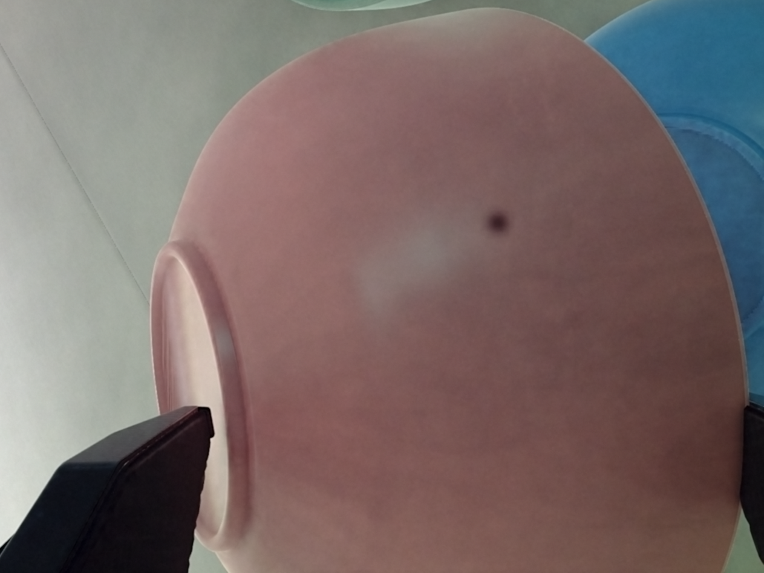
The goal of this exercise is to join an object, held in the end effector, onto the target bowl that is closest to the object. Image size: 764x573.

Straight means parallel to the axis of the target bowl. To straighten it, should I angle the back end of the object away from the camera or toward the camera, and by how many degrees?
Toward the camera, 21 degrees
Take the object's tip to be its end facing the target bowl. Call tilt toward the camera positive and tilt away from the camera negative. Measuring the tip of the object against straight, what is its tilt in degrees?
+21°
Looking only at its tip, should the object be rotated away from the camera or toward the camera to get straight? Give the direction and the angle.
Away from the camera, 21°
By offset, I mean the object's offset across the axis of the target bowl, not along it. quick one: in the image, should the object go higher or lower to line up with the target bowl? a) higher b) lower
a
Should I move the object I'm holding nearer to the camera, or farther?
I should move it nearer.
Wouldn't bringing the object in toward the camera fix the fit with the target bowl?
Yes
